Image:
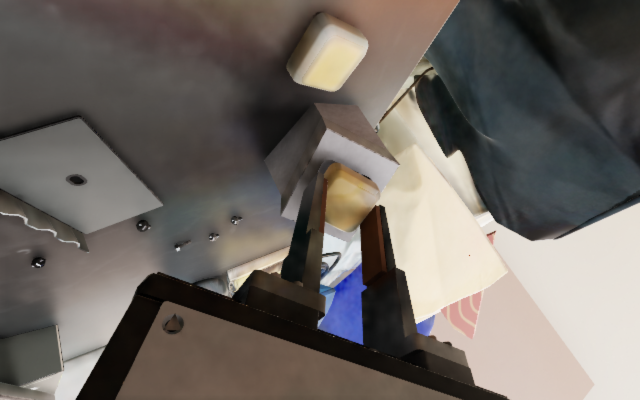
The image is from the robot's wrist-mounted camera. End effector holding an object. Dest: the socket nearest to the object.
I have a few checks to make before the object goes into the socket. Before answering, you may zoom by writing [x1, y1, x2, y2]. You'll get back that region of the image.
[230, 130, 400, 300]
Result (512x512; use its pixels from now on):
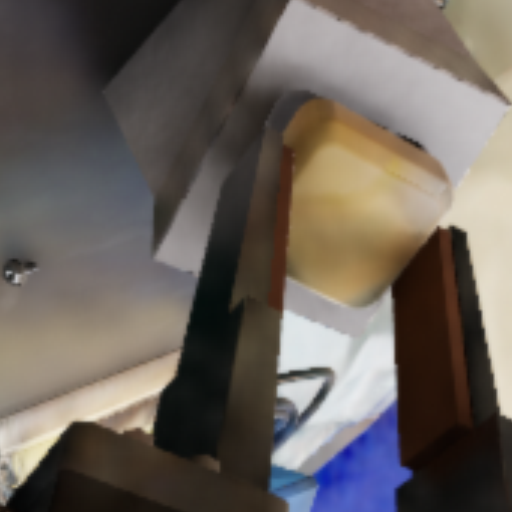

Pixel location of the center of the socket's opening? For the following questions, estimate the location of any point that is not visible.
[323, 191]

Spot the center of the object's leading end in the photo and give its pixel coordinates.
[337, 194]

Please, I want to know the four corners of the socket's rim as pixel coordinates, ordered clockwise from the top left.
[287, 80], [442, 153], [355, 290], [206, 229]

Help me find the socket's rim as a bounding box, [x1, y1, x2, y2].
[206, 80, 442, 290]

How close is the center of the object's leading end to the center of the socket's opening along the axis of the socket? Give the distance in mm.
3 mm

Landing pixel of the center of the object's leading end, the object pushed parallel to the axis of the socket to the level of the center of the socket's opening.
[334, 187]

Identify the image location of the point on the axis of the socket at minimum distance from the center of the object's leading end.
[325, 199]

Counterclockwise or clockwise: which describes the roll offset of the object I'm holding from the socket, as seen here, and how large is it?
Clockwise, 3.6°.

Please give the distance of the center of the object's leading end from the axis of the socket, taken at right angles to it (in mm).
2 mm
